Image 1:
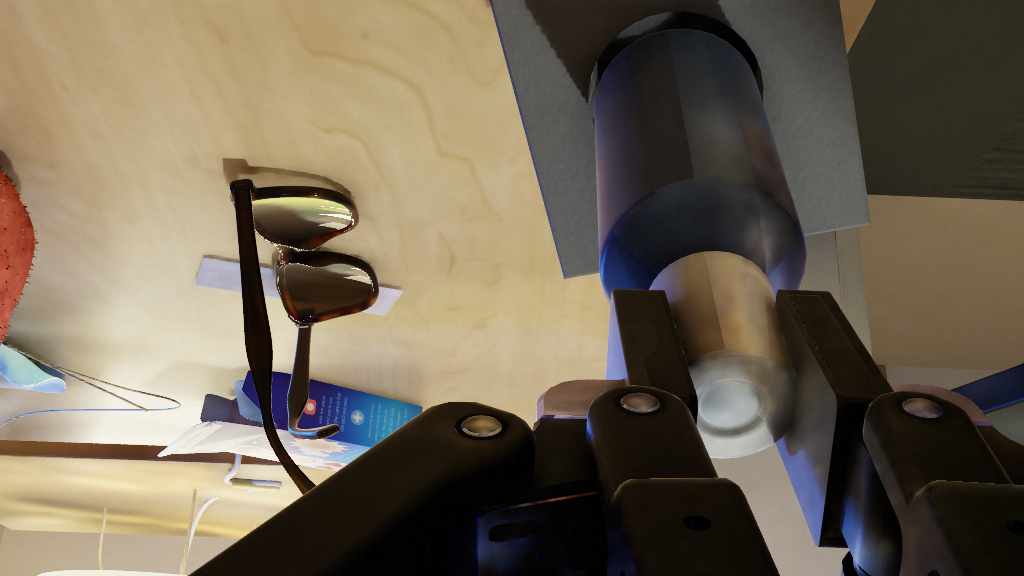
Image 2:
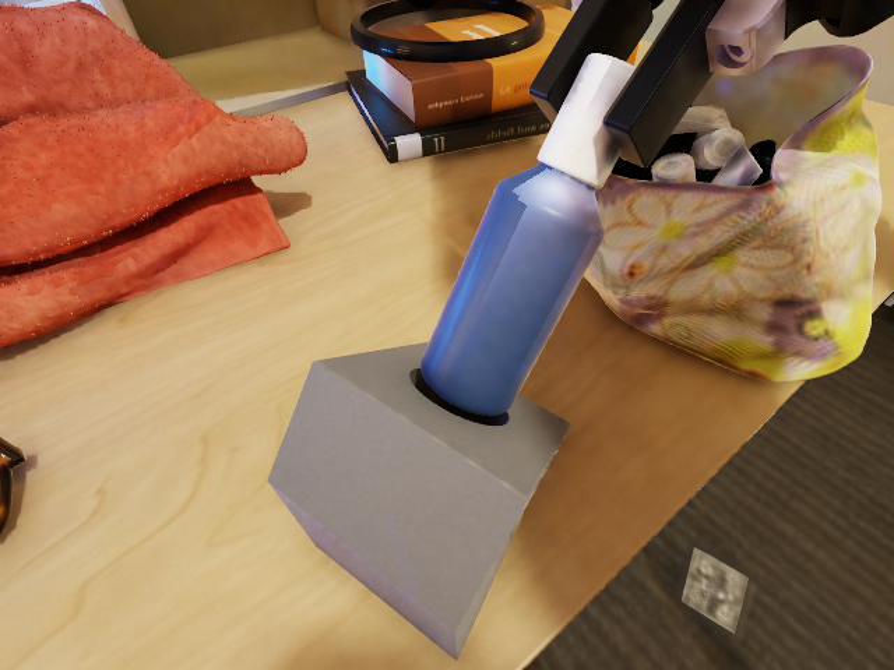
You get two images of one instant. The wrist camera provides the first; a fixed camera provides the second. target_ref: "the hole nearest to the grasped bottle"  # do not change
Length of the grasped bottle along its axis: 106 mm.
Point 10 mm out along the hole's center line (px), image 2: (471, 370)
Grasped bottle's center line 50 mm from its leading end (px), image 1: (698, 214)
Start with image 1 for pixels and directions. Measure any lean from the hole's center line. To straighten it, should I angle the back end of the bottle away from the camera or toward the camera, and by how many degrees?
Toward the camera, 8 degrees
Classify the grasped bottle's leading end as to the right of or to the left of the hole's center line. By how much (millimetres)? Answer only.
0 mm
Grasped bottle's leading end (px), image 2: (464, 385)
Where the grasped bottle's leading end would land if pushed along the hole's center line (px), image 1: (674, 95)
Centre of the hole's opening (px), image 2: (459, 394)
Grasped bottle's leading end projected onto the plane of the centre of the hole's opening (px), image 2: (460, 394)
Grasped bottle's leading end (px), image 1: (674, 100)
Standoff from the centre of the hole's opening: 4 mm
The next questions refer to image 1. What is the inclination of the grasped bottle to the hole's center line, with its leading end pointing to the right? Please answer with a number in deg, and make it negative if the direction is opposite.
-6
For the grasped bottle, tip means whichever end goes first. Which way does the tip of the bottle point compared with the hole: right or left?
Left
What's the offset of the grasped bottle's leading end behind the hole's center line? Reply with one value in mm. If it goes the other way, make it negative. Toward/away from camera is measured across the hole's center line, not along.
0
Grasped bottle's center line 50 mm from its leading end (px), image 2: (529, 260)
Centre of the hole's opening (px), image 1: (674, 96)
